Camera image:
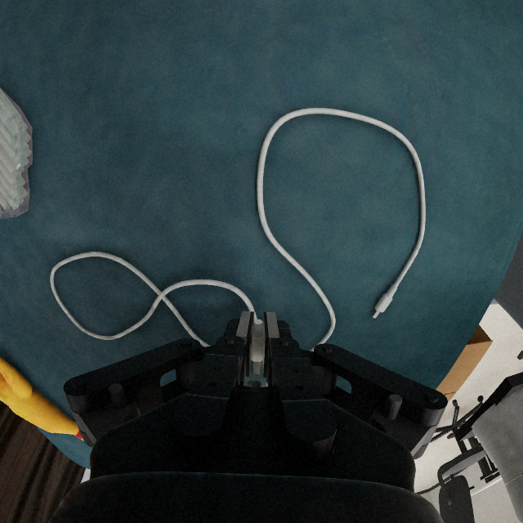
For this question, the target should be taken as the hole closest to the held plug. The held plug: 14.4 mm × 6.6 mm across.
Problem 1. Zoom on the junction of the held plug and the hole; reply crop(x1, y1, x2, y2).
crop(190, 300, 320, 430)
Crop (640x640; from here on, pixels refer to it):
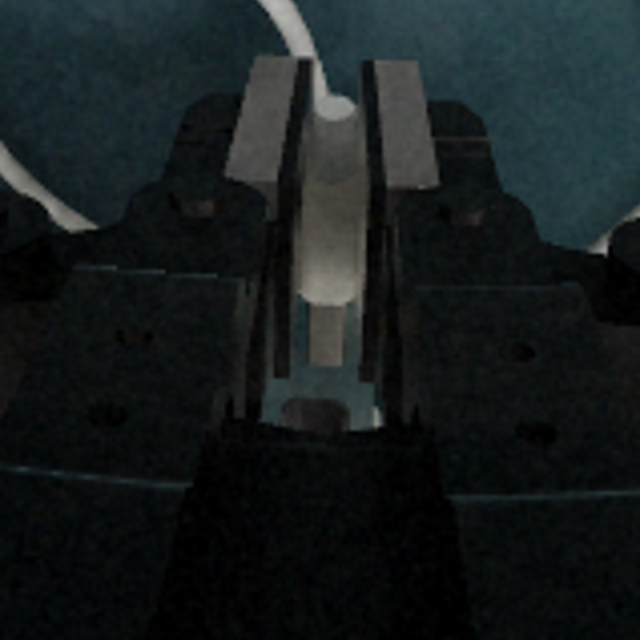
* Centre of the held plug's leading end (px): (326, 327)
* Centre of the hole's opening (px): (314, 451)
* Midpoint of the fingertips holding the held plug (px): (332, 158)
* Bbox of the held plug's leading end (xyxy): [306, 290, 346, 365]
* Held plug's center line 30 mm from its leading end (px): (332, 153)
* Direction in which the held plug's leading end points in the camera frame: [-0.03, 0.88, 0.48]
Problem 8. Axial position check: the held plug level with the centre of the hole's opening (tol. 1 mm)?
No
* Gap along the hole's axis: 13.9 mm
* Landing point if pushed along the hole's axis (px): (316, 393)
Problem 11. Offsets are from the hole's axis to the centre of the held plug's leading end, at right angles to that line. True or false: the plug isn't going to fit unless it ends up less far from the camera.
True
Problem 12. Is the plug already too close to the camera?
No
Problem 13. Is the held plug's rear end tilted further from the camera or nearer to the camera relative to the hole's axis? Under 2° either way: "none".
none
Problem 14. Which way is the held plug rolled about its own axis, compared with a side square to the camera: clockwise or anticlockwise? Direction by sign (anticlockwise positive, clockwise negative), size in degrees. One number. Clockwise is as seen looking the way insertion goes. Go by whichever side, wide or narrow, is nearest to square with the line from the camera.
0
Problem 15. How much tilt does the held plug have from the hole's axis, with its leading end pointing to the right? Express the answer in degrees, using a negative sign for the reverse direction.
4
